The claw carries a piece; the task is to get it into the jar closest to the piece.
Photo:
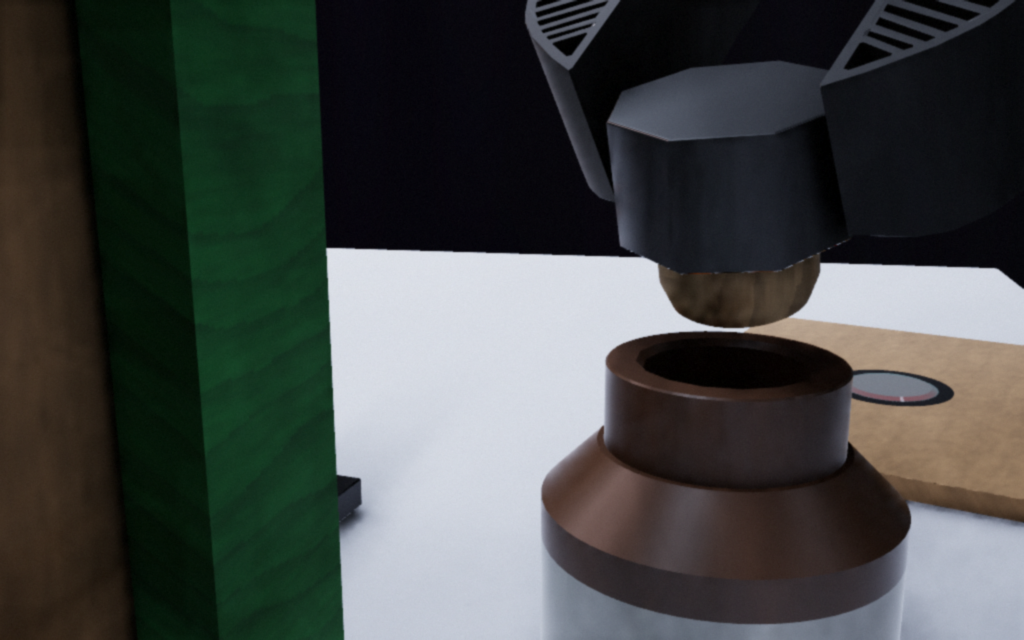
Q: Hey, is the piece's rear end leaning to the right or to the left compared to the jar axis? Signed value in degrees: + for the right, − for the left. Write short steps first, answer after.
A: Bottom at (739, 296)
20 mm back along its center line: (732, 162)
If it were straight, that would be at (747, 153)
The difference has a component of 14.4 px to the left
At about 7.6 px/mm, that's 14.4 / 7.6 = 1.9 mm
Its rear end leans asin(1.9 / 20) = 5° that way, so its bottom points to the right
Answer: -5

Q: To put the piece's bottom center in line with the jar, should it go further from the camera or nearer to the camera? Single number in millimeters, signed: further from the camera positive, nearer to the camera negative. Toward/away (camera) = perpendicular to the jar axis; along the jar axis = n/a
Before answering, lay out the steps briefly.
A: Bottom at (739, 296), jar at (727, 361)
Gap along the axis ≈ 8.7 mm
Pushed straight in, it lands at (736, 355)
Its miss has a component of 6.2 px further from the camera
Scale that way ≈ 1.93 px/mm
Offset = 6.2 / 1.93 = 3.2 mm
Answer: -3.2

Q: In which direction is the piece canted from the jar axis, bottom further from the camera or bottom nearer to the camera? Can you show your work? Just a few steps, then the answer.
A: If it were straight, the piece would be seen about 77° from end-on
It's seen about 62° from end-on
Its rear end leans 77 - 62 = 15° nearer to the camera, so its bottom points further from the camera
Answer: further

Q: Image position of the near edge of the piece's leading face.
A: (740, 331)

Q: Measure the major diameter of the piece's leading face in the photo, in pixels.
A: 146 px

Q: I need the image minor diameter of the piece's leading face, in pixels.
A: 66 px

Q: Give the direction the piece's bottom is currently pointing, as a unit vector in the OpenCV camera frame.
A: [0.15, 0.87, 0.46]
